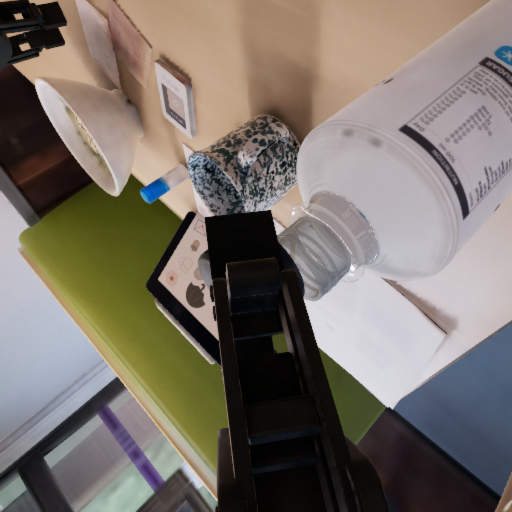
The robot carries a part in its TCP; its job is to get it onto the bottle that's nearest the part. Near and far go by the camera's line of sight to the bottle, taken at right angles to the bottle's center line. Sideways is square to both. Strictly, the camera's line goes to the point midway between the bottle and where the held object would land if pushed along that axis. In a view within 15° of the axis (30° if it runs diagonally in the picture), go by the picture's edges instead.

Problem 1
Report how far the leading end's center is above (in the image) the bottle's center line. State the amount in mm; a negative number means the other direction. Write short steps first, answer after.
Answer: Leading end at (269,262), bottle at (292,272)
Gap along the axis ≈ 5.1 mm
Pushed straight on, it lands at (280,252)
Its miss has a component of 22.7 px up in the image
Scale that way ≈ 3.09 px/mm
Offset = 22.7 / 3.09 = 7.3 mm
Answer: 7.3
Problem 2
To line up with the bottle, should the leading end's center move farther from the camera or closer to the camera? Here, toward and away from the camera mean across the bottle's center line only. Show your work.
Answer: Leading end at (269,262), bottle at (292,272)
Gap along the axis ≈ 5.1 mm
Pushed straight on, it lands at (280,252)
Its miss has a component of 4.3 px closer to the camera
Scale that way ≈ 1.27 px/mm
Offset = 4.3 / 1.27 = 3.4 mm
Answer: Farther
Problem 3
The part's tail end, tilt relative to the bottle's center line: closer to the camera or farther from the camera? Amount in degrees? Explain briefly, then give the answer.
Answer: If it were straight, the part would be seen about 67° from end-on
It's seen about 67° from end-on
Its tail end leans 67 - 67 = 0°
Answer: 0°
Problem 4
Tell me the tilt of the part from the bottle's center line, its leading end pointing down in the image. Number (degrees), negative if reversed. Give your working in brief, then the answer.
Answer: Leading end at (269,262)
10 mm back along its center line: (246,281)
If it were straight, that would be at (246,281)
The difference has a component of 0.3 px up in the image
At about 3.25 px/mm, that's 0.3 / 3.25 = 0.1 mm
Its tail end leans asin(0.1 / 10) = 1° that way, so its leading end points down in the image
Answer: 1
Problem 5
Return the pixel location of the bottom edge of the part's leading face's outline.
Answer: (301,299)
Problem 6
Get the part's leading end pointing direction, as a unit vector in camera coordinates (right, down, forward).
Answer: [0.72, -0.59, 0.37]
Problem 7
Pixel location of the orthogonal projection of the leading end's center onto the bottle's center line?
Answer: (281,282)
